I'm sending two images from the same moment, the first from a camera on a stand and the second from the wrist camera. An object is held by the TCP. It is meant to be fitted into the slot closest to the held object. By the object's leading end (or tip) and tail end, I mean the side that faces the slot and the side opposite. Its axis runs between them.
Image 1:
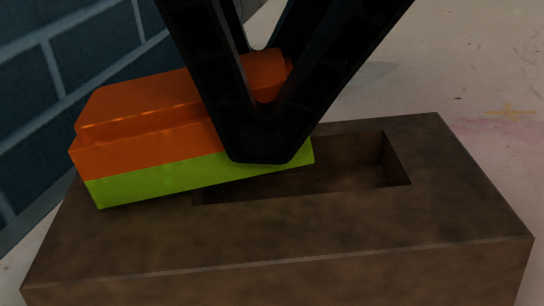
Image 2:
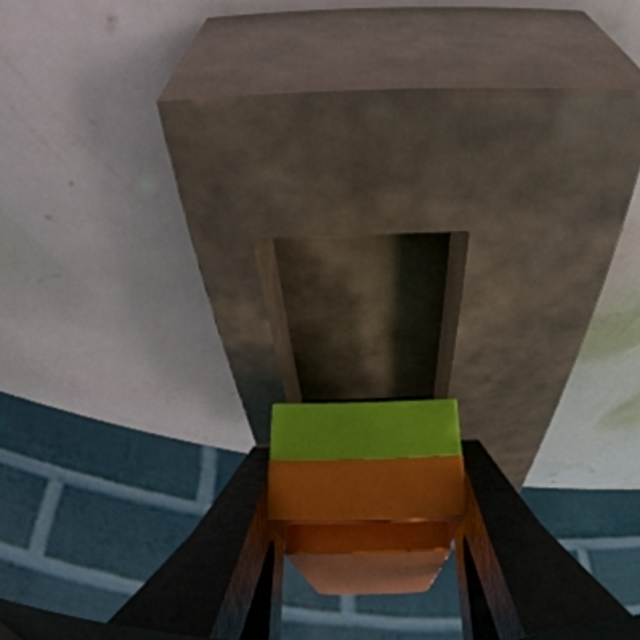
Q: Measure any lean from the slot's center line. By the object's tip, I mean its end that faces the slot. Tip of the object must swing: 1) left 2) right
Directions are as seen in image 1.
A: 1
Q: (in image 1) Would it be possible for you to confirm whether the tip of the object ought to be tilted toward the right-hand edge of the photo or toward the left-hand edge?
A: It ought to be tilted toward the left-hand edge.
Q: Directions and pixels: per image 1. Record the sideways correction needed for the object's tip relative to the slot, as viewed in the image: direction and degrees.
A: Left, 7.8°
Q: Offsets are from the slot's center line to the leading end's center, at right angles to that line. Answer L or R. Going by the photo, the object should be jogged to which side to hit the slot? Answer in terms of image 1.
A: R
